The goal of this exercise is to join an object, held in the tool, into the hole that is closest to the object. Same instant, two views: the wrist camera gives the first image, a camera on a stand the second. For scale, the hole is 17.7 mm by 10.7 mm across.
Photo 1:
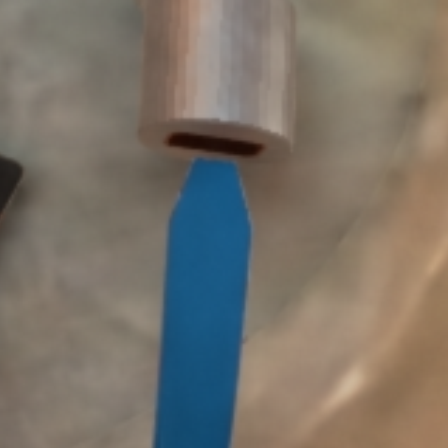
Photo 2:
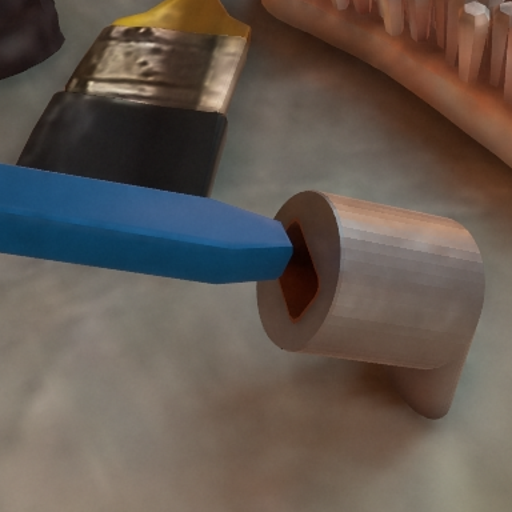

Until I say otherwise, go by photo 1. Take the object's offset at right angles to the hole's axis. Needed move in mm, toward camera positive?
-3.4 mm
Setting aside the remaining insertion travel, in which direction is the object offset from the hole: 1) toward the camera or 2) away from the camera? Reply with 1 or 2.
1
